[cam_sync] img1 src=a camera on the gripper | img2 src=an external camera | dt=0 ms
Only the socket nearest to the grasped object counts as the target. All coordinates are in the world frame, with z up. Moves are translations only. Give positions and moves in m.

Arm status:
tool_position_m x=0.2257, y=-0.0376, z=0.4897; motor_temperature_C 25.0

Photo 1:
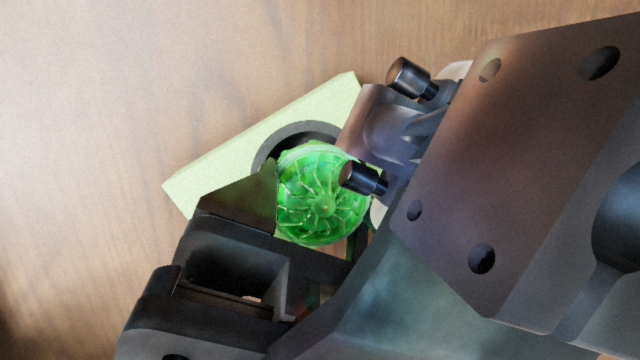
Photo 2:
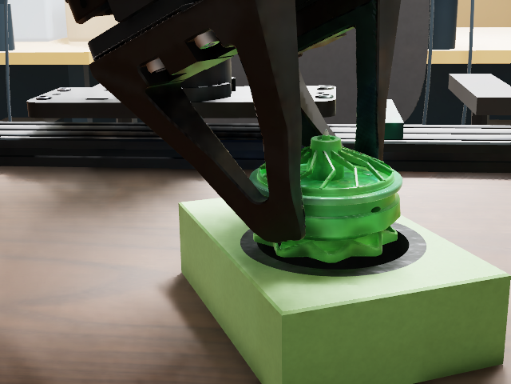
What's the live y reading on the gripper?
-0.0376 m
